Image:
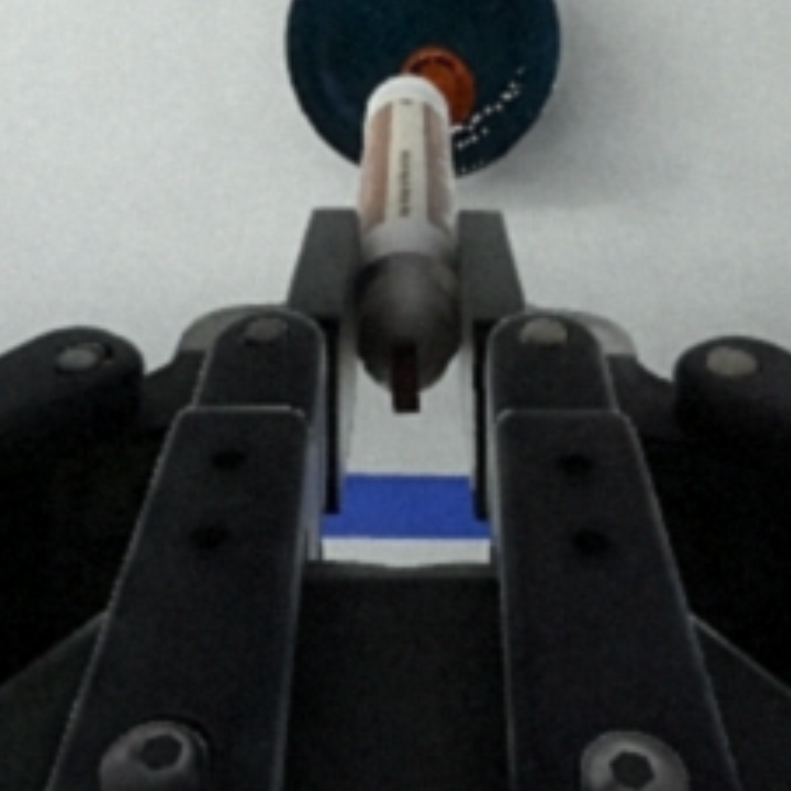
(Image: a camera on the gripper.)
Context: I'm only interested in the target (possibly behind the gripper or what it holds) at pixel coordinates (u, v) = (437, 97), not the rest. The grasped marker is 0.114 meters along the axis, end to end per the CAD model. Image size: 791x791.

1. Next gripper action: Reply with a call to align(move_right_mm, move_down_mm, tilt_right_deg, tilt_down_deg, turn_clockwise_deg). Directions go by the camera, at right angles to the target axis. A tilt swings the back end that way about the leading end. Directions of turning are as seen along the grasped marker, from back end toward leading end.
align(7.1, -2.3, 1, -5, 0)
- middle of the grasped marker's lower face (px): (407, 116)
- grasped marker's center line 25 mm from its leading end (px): (407, 153)
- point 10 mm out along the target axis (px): (439, 105)
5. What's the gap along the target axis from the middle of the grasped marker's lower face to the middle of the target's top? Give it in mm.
Unclear from nearly end-on: roughly 0 to 18 mm. A side view would help.
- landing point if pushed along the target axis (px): (406, 107)
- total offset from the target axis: 7 mm
